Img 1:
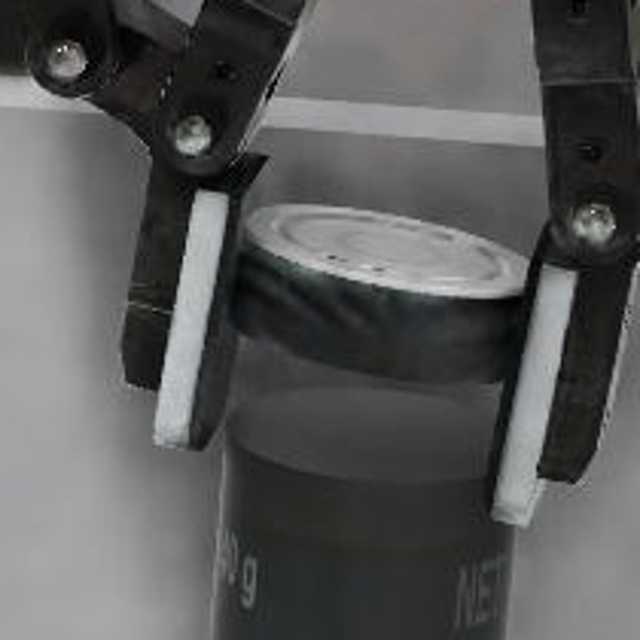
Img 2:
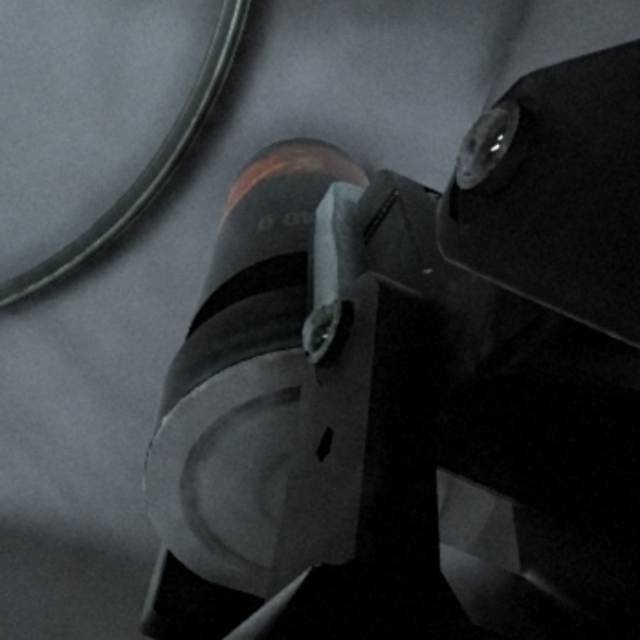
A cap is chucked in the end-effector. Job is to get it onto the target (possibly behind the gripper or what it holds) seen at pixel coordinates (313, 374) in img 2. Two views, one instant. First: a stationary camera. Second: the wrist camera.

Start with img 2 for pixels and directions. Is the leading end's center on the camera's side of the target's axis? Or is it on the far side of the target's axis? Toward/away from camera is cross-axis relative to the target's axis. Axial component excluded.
Camera's side

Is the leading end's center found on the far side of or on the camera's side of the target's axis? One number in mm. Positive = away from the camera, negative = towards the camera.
-2

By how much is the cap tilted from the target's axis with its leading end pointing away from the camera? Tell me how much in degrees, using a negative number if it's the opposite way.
-7.0

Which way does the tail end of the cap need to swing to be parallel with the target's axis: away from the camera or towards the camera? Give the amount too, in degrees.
Towards, 7.0°

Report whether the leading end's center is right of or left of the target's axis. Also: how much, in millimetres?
0 mm
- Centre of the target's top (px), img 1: [376, 434]
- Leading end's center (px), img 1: [373, 340]
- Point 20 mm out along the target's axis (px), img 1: [388, 290]
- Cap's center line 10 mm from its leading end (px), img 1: [387, 267]
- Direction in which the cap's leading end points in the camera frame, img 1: [-0.19, 0.96, 0.19]
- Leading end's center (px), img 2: [313, 417]
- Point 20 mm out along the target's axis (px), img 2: [319, 461]
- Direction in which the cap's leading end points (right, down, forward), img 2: [0.00, -0.46, 0.89]
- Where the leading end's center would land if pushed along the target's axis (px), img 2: [309, 364]
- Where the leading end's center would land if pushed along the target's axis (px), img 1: [365, 435]

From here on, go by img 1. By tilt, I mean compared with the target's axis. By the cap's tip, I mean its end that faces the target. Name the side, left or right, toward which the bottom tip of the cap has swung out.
left

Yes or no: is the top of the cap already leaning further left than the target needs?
no
